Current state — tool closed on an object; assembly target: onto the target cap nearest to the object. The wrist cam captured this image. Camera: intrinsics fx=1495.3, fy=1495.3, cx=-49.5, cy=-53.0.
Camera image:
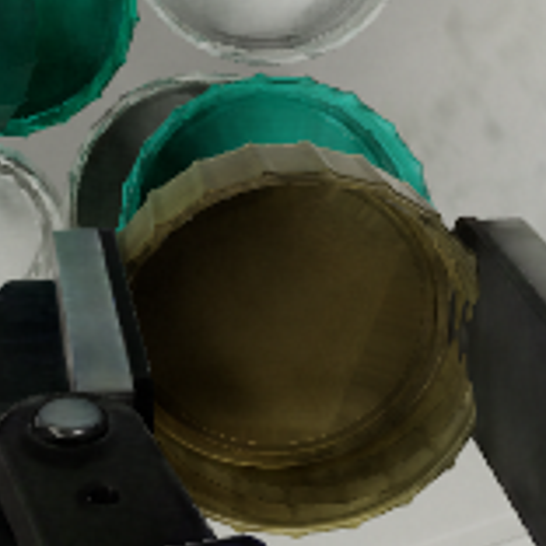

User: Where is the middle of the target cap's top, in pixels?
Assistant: (277, 233)
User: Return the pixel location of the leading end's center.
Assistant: (276, 309)
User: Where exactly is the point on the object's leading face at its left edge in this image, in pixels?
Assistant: (92, 314)
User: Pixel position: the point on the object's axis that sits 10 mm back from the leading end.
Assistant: (295, 353)
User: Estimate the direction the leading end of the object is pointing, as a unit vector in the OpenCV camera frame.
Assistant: [0.02, -0.21, 0.98]
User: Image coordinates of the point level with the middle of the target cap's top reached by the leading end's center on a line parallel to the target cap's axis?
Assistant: (258, 259)
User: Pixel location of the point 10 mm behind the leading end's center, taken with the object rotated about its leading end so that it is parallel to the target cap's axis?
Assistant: (283, 330)
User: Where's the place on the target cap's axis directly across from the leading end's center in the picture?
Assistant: (299, 279)
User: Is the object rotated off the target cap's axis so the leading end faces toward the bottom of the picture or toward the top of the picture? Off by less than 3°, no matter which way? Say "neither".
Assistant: Up
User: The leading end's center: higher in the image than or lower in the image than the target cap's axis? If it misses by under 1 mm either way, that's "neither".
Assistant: Lower
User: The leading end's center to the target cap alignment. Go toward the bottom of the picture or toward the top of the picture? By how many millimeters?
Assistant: Up, 3.3 mm
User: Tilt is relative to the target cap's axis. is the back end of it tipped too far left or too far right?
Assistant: right
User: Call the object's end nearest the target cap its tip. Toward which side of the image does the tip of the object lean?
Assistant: Left
